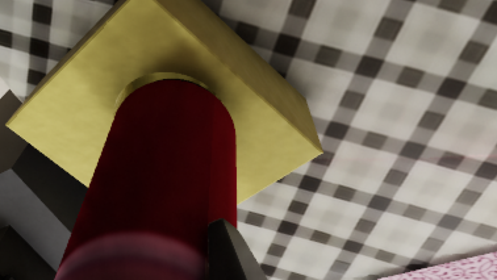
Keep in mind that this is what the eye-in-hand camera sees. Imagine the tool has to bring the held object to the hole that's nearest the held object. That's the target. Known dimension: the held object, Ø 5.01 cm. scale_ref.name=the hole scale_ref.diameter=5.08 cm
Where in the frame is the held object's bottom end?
(175,125)

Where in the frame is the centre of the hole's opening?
(170,121)

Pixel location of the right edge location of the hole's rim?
(227,133)

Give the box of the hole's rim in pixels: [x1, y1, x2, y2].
[113, 72, 228, 165]

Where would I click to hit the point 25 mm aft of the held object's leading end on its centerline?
(168,165)

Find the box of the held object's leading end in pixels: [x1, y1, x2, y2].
[123, 77, 228, 171]

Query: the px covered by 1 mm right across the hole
2.3

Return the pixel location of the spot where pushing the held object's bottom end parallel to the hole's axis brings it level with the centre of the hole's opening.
(176,118)

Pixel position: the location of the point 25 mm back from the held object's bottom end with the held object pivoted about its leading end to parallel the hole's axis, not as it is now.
(166,173)

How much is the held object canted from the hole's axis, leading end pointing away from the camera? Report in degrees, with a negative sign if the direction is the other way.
8

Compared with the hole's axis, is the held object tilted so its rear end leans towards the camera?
yes

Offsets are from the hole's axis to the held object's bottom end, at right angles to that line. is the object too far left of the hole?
no

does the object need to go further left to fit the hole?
yes

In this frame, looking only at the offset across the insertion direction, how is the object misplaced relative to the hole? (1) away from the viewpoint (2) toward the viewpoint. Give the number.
2
